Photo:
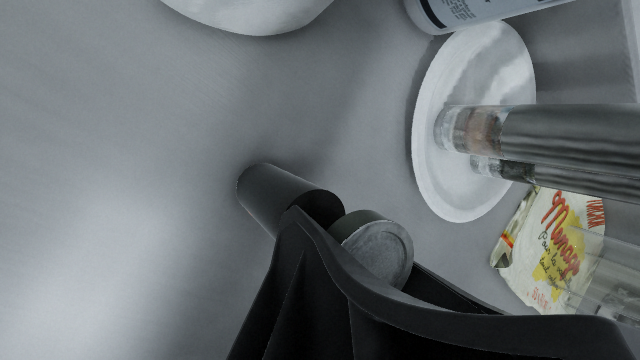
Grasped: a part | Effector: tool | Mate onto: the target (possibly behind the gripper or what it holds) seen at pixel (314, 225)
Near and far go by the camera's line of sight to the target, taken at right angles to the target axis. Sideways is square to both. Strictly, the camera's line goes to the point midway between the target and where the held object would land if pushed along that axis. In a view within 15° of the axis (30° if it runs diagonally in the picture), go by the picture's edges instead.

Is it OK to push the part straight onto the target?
No. Swing the part's back end 4° up in the image, pivoting on its leading end. Then slide it straight on.
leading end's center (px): [356, 254]
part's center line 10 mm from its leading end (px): [370, 266]
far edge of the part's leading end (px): [382, 273]
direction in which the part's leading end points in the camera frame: [-0.44, -0.24, 0.86]
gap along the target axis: 36 mm
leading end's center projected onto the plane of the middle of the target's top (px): [315, 225]
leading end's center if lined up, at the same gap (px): [356, 255]
